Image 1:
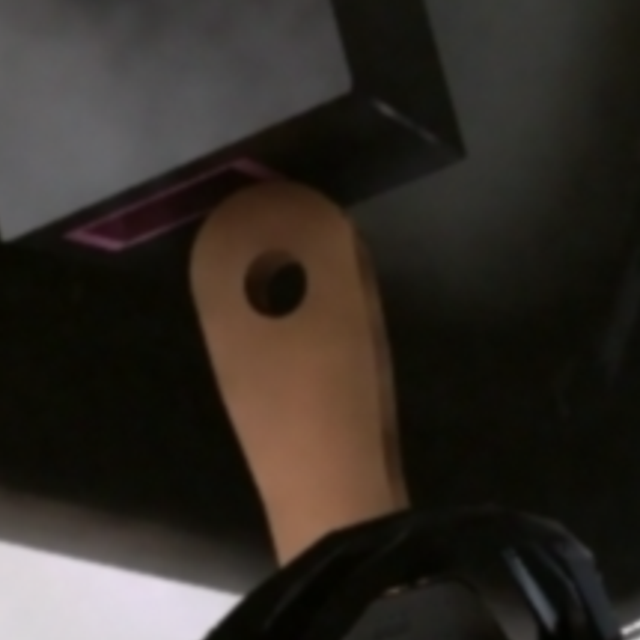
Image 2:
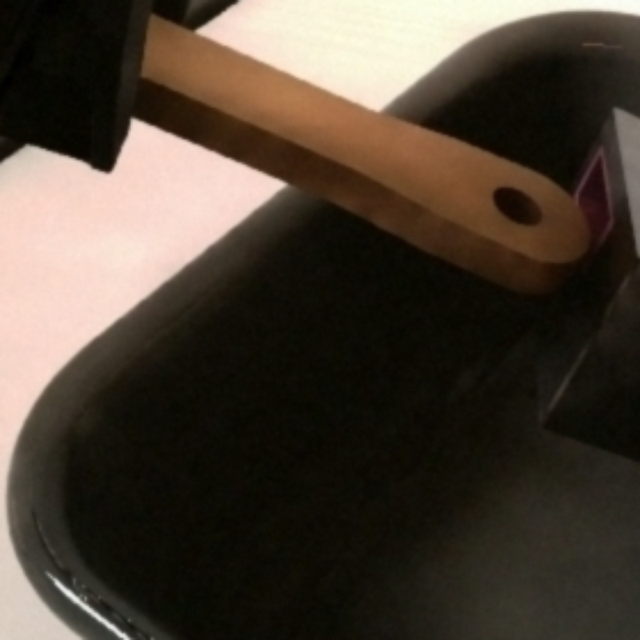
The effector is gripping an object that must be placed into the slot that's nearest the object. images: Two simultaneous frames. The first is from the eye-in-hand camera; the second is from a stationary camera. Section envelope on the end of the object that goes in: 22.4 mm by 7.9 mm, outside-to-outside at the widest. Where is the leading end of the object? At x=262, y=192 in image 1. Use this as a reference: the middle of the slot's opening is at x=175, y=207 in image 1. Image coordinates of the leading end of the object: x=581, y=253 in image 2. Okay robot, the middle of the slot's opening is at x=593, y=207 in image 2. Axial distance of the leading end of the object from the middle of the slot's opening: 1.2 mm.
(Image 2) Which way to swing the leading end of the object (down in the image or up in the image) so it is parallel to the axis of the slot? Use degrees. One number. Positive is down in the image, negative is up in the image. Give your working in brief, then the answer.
Leading end at x=581, y=253
50 mm back along its center line: x=294, y=131
If it were straight, that would be at x=291, y=136
The difference has a component of 5.9 px up in the image
At about 6.5 px/mm, that's 5.9 / 6.5 = 0.9 mm
Its back end leans asin(0.9 / 50) = 1° that way, so its leading end points down in the image
=> -1
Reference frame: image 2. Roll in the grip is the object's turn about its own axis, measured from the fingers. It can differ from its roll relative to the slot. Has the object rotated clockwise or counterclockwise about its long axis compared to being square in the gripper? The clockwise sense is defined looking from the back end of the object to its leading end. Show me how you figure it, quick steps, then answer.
Across its leading end, its midline runs from x=570, y=269 to x=592, y=237
Square in the fingers, that would run from x=570, y=265 to x=591, y=241
So it's rolled about 13° counterclockwise
=> counterclockwise
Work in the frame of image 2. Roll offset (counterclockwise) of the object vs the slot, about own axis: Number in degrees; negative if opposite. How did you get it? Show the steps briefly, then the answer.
Across its leading end, its midline runs from x=570, y=269 to x=592, y=237
Matched to the slot, that would run from x=570, y=272 to x=592, y=235
So it's rolled about 10° clockwise
=> -10
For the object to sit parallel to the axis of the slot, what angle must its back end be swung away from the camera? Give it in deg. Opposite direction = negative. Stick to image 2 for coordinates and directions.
1
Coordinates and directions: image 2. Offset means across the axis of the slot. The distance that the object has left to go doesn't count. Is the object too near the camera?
Yes
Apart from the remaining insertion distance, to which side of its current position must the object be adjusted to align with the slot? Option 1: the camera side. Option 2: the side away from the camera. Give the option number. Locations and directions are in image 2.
2
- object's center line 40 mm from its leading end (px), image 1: x=334, y=486
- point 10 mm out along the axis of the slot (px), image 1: x=193, y=279
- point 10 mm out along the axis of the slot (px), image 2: x=540, y=185
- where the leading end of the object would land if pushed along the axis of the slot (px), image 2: x=587, y=256
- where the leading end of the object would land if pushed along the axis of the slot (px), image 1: x=260, y=183
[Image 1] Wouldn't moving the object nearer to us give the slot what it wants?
No
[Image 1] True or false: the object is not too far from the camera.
True
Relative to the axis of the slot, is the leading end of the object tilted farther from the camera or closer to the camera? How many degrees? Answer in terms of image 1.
farther, 1°
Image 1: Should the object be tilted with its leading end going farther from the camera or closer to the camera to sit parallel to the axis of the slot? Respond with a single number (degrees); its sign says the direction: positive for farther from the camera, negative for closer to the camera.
-1
